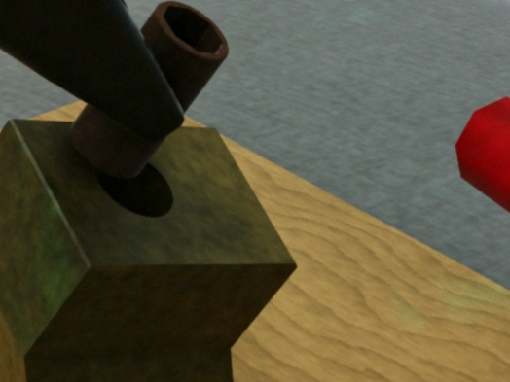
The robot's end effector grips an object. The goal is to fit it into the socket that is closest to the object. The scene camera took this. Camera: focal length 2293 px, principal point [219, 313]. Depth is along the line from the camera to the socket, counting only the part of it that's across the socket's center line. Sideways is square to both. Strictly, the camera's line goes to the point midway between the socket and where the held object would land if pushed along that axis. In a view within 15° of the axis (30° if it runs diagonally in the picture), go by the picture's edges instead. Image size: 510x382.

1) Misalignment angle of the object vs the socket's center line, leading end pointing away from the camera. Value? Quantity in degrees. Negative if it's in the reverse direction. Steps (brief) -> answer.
Leading end at [105, 149]
30 mm back along its center line: [193, 29]
If it were straight, that would be at [188, 32]
The difference has a component of 5.6 px away from the camera
At about 2.94 px/mm, that's 5.6 / 2.94 = 1.9 mm
Its tail end leans asin(1.9 / 30) = 4° that way, so its leading end points towards the camera
So: -4
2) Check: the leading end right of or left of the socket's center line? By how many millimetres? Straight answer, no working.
left, 7.7 mm
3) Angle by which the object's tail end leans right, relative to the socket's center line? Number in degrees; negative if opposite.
+1
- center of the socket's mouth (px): [133, 183]
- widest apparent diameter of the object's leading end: 83 px
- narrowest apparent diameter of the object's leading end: 42 px
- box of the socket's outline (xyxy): [94, 149, 173, 217]
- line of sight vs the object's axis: 59°
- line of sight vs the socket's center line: 56°
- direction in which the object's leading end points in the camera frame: [-0.54, 0.66, 0.53]
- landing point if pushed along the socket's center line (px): [99, 158]
